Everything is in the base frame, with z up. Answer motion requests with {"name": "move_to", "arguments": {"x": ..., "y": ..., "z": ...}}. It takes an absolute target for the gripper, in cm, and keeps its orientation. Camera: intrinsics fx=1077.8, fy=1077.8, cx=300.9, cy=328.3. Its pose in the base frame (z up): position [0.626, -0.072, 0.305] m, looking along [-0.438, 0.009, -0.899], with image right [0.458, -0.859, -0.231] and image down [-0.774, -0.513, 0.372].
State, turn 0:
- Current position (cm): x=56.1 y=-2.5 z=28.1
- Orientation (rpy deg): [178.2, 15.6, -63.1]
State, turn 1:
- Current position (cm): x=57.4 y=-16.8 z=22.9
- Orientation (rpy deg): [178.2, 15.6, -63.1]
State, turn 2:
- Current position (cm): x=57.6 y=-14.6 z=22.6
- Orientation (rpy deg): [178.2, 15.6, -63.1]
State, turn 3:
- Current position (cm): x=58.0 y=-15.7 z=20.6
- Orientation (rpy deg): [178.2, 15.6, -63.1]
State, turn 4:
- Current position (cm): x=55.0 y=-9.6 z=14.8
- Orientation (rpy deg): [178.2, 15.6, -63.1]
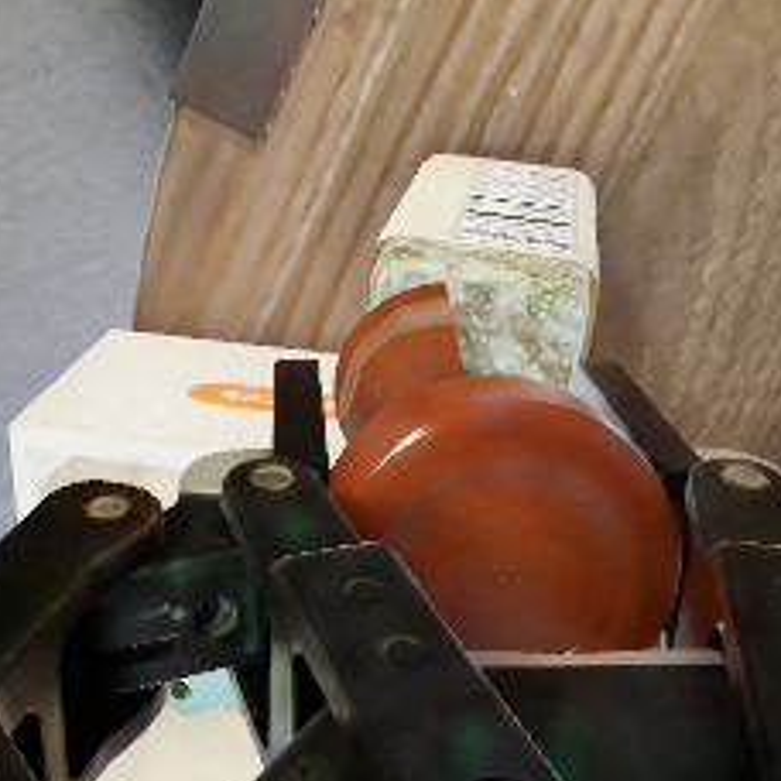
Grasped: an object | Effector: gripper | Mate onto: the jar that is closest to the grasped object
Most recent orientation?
[178.2, 15.6, -63.1]

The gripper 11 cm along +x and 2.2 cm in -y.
{"name": "move_to", "arguments": {"x": 66.0, "y": -11.8, "z": 14.8}}

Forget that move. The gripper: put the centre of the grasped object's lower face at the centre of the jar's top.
{"name": "move_to", "arguments": {"x": 54.4, "y": -9.1, "z": 11.2}}

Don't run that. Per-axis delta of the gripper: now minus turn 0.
x=-1.1 y=-7.1 z=-13.3
